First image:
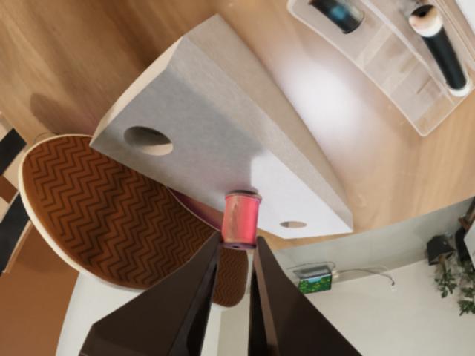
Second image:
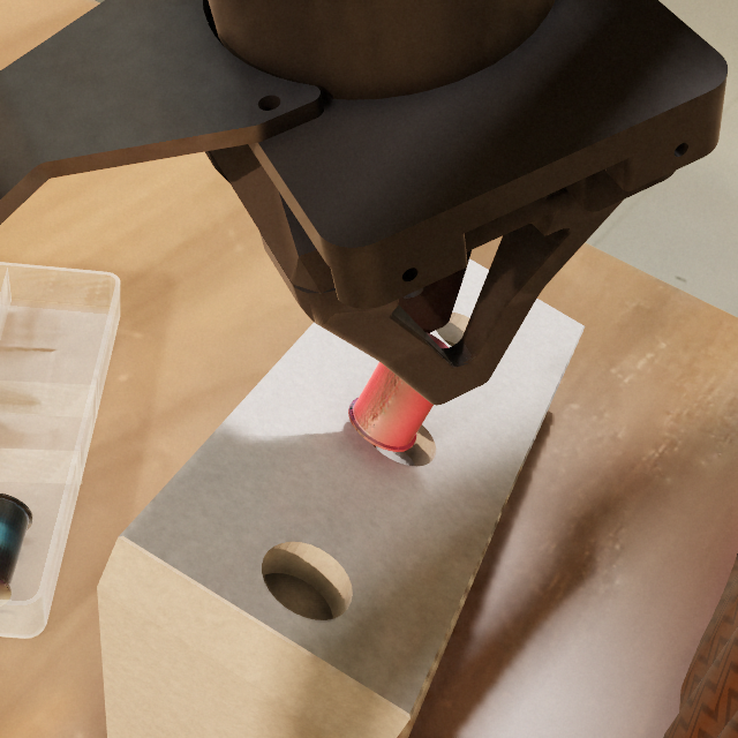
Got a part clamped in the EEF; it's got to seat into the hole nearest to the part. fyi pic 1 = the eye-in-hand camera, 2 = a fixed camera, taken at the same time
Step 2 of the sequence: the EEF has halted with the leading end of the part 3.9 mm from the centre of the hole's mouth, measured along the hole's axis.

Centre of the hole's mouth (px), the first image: (243, 197)
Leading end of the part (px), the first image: (243, 199)
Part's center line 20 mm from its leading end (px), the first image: (238, 238)
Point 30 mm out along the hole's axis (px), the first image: (237, 253)
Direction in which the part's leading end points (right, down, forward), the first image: [0.12, -0.90, 0.42]
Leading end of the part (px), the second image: (381, 426)
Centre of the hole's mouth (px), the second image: (400, 436)
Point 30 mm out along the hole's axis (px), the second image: (453, 343)
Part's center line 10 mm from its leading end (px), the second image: (399, 395)
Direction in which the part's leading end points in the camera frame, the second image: [-0.41, 0.73, 0.55]
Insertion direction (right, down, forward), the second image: [-0.39, 0.74, 0.55]
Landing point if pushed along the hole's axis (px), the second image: (375, 437)
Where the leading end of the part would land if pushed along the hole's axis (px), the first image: (244, 191)
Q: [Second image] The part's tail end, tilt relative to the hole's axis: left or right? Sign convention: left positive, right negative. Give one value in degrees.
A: -1
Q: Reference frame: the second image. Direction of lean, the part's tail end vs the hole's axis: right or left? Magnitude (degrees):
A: Right, 1°
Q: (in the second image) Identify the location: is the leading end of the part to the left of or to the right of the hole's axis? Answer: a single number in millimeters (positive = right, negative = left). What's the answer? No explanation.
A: -5.1
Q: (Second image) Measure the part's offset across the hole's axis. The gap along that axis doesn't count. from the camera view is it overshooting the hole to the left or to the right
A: to the left
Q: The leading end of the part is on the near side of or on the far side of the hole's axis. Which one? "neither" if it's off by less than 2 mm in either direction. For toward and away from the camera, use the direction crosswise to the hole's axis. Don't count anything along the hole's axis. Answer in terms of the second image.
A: Near side
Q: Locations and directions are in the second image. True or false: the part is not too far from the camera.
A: True
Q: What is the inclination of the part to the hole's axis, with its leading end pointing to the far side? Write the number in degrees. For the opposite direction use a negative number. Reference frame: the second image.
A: 0
